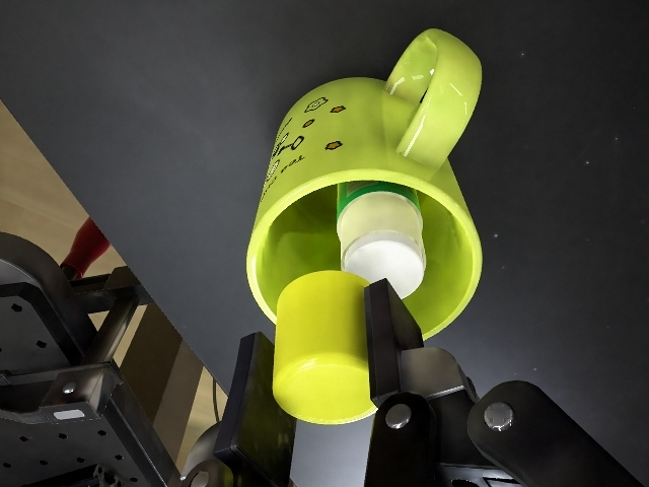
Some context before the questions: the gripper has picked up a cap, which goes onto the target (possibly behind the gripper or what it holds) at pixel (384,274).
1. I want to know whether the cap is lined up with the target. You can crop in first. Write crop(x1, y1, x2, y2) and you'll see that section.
crop(200, 170, 510, 480)
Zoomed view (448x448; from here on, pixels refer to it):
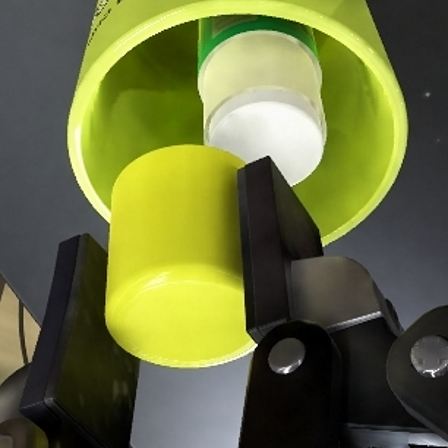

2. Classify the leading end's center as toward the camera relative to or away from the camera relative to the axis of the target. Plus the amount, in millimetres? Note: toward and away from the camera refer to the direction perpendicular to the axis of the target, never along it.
away, 1.4 mm

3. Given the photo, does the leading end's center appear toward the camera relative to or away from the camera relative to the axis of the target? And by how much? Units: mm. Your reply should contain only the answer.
away, 1.4 mm

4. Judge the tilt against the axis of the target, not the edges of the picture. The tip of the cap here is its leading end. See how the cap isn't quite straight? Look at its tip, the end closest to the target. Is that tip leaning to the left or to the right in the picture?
Left

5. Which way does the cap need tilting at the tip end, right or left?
Right

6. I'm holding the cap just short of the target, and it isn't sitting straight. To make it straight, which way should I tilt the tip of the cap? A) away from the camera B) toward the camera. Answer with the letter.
A

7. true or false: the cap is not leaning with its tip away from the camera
true

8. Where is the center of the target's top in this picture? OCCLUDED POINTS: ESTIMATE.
(266, 150)

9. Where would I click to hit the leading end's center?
(187, 198)

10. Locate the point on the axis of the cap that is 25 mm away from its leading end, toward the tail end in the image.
(190, 303)

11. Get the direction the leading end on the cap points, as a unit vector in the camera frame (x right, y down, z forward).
[-0.02, -0.66, 0.75]

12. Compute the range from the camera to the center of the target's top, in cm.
16.5 cm

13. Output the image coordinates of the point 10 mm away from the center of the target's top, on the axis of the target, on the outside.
(269, 181)

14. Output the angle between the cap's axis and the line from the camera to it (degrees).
48 deg

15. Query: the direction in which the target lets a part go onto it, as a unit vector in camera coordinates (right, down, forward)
[0.03, -0.59, 0.81]

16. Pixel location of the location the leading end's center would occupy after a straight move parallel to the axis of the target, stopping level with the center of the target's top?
(188, 158)
